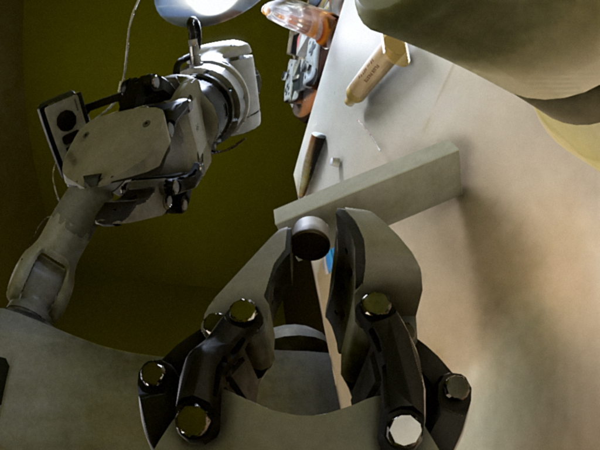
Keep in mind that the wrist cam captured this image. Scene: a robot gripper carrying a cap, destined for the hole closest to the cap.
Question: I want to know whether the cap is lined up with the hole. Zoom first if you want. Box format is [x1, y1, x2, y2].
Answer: [250, 150, 350, 250]
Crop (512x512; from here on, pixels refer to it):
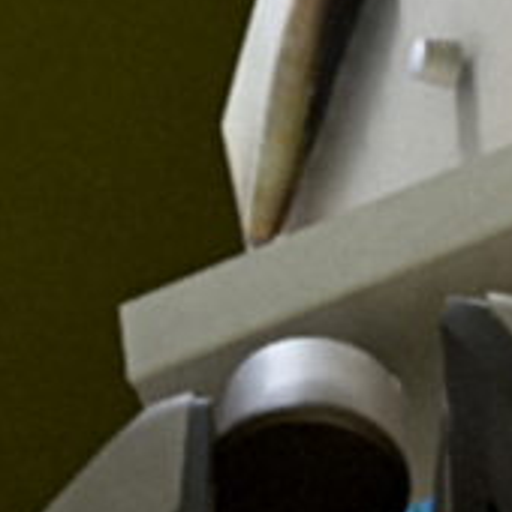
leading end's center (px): (313, 409)
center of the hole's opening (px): (321, 422)
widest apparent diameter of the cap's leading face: 177 px
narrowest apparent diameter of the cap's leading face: 137 px
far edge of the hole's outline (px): (337, 482)
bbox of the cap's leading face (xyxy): [224, 337, 401, 475]
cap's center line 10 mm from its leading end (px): (307, 488)
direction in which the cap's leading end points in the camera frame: [0.07, -0.61, 0.79]
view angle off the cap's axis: 39°
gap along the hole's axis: 8.4 mm
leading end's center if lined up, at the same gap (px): (337, 484)
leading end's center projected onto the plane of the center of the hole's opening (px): (297, 347)
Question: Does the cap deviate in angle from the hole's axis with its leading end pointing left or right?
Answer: right
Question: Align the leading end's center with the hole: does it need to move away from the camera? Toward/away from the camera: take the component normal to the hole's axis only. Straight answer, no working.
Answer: yes
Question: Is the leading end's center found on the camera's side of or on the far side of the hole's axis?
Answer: camera's side
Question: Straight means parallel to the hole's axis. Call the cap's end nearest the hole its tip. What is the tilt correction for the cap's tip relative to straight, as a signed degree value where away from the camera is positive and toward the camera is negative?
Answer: -4°
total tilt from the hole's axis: 12°
